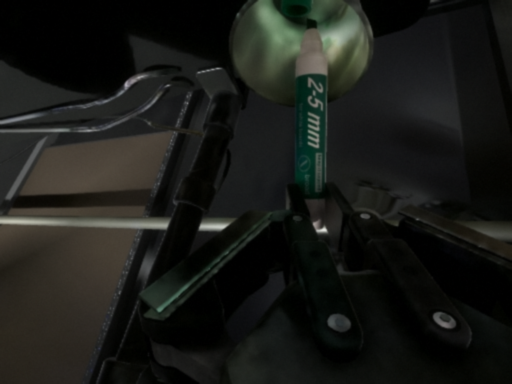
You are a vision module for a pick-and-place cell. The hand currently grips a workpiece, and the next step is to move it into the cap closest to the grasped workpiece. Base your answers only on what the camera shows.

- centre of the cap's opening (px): (296, 10)
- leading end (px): (310, 18)
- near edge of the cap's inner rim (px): (296, 4)
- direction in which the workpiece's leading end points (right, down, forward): [-0.01, -0.99, -0.10]
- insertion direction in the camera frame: [0.05, -0.99, -0.13]
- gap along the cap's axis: 6 mm
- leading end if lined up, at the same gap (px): (295, 21)
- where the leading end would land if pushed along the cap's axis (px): (311, 7)
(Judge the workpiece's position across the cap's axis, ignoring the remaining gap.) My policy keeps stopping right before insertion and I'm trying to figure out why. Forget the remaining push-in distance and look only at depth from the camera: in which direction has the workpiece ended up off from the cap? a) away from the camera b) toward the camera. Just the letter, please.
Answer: b
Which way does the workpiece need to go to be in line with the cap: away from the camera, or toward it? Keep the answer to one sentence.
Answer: It needs to go away from the camera.
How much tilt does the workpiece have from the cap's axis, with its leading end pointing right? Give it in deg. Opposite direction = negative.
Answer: -3
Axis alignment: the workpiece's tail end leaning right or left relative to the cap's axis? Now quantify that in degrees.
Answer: right, 3 degrees
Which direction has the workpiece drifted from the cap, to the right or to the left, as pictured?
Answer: It has drifted to the right.
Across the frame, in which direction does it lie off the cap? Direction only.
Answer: right
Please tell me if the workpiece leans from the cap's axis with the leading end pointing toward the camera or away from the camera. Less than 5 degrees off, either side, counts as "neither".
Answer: neither
